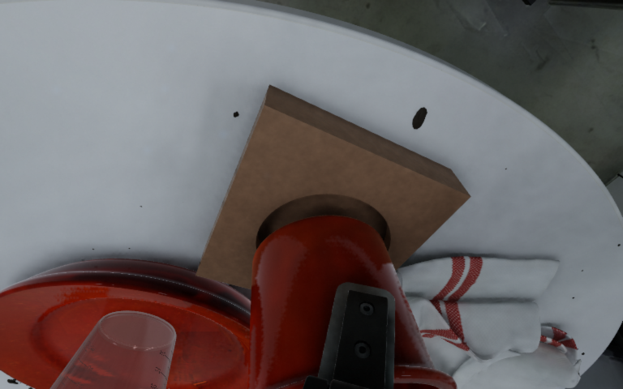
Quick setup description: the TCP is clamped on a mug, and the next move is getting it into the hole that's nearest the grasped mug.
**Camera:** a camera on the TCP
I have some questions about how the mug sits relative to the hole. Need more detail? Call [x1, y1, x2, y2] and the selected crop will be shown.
[190, 109, 470, 389]
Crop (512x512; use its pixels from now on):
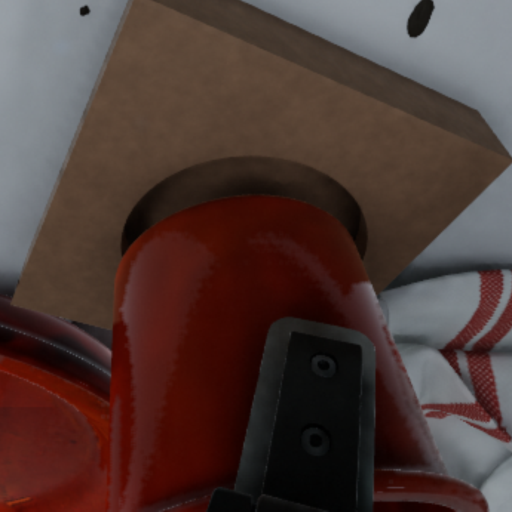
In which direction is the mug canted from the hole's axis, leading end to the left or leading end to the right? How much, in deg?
left, 5°
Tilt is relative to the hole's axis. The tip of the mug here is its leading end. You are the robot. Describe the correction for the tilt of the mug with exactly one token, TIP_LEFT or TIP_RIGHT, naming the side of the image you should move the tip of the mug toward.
TIP_RIGHT
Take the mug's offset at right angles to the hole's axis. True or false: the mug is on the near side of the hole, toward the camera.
False
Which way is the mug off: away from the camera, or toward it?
away
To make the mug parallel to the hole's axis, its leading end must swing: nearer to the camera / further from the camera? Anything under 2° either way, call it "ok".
further
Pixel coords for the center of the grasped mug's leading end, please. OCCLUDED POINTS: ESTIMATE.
[236, 272]
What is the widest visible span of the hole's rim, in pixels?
246 px
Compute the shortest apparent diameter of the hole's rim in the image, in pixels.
169 px
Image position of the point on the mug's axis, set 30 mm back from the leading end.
[250, 355]
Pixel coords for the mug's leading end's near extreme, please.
[230, 192]
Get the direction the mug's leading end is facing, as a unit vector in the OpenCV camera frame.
[-0.13, -0.66, 0.74]
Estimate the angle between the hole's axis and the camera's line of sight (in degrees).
48°
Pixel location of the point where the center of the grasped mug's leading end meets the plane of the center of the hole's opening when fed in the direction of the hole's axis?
[235, 256]
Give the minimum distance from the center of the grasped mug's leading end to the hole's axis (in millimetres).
3.6 mm
